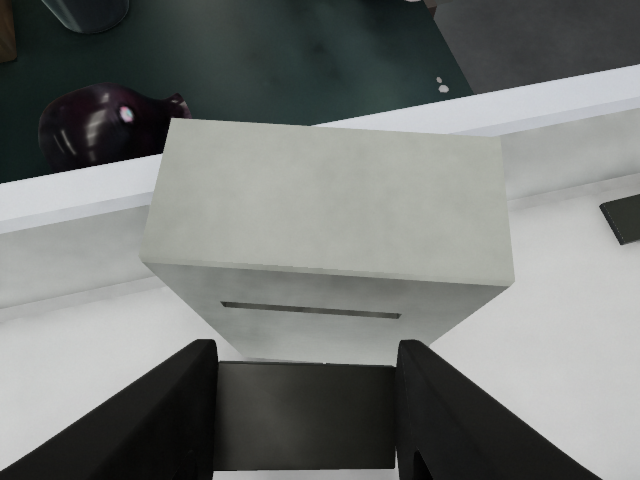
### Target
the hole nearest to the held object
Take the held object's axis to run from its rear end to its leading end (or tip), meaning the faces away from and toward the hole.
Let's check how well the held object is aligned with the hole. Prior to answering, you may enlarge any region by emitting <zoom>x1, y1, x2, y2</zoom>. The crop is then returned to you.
<zoom>130, 120, 490, 480</zoom>
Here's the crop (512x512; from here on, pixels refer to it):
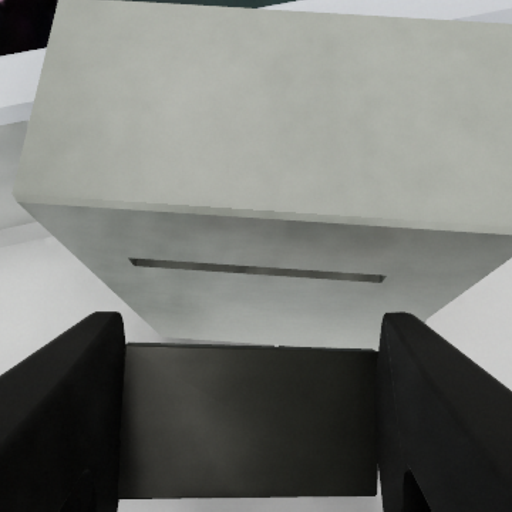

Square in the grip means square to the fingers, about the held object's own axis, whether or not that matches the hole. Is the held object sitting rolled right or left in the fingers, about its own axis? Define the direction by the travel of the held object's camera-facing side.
right

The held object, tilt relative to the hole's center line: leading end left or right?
left

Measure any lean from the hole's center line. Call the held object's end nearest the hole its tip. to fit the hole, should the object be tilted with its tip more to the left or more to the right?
right
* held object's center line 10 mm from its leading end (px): (250, 442)

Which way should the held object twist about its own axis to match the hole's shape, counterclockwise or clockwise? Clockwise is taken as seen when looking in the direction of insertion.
counterclockwise

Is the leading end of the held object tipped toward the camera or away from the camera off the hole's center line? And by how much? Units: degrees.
toward, 13°

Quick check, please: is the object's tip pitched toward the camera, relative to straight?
Yes
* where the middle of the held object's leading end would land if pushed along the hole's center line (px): (260, 271)
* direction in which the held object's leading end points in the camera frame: [0.05, -0.99, 0.16]
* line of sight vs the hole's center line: 76°
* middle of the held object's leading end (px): (255, 346)
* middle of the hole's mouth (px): (257, 270)
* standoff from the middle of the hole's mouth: 8.5 mm
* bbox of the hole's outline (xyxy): [127, 257, 387, 283]
